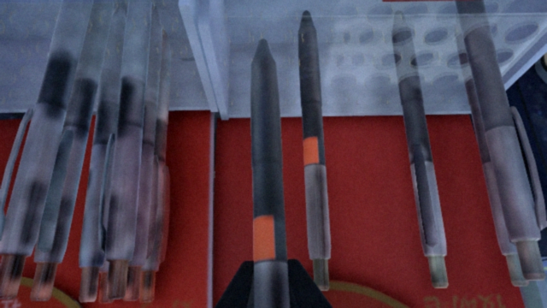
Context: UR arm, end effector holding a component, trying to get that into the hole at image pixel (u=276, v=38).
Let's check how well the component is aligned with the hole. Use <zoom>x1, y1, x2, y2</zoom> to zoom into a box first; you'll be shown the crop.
<zoom>200, 0, 330, 130</zoom>
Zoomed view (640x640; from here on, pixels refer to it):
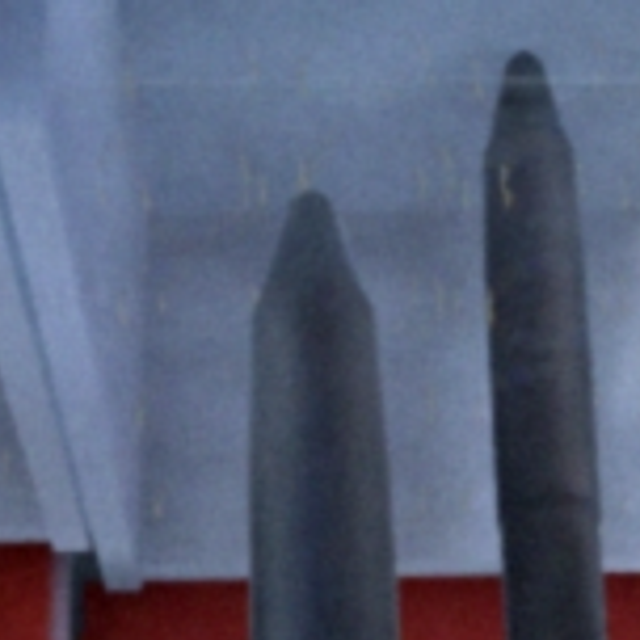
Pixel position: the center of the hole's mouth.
[376, 188]
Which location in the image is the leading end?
[309, 200]
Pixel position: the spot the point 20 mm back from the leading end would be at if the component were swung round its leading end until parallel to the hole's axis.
[313, 402]
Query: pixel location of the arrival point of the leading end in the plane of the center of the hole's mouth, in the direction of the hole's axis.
[309, 167]
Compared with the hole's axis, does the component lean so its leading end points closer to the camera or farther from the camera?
farther
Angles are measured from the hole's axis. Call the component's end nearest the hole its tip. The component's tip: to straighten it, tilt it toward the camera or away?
Toward, by 5°.
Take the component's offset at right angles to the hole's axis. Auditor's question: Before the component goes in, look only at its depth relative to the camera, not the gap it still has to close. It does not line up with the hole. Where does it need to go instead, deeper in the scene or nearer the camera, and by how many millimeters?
Deeper in the scene, 2.8 mm
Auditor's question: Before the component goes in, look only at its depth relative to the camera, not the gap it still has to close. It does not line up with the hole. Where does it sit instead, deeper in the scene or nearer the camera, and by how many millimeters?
Nearer the camera, 2.8 mm
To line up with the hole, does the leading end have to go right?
yes
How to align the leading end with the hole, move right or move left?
right
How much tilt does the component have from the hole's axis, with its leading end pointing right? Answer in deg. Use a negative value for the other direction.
-1
